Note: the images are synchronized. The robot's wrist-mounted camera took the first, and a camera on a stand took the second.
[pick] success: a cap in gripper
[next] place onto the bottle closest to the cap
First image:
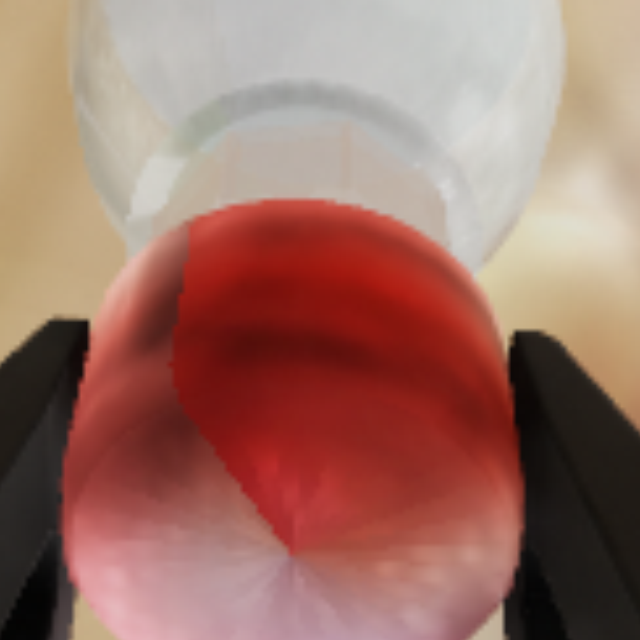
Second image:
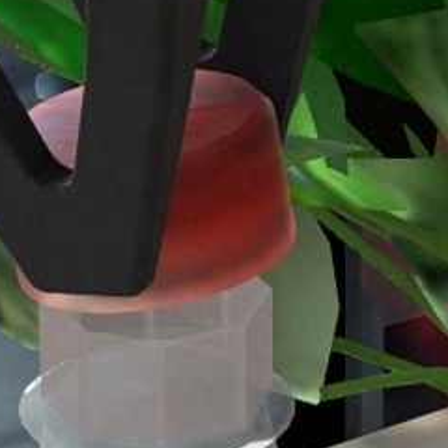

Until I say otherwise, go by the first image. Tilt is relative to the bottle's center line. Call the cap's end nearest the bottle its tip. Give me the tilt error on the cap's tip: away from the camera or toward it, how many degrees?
Toward the camera, 10°
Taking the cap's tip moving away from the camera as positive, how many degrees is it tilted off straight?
-10°
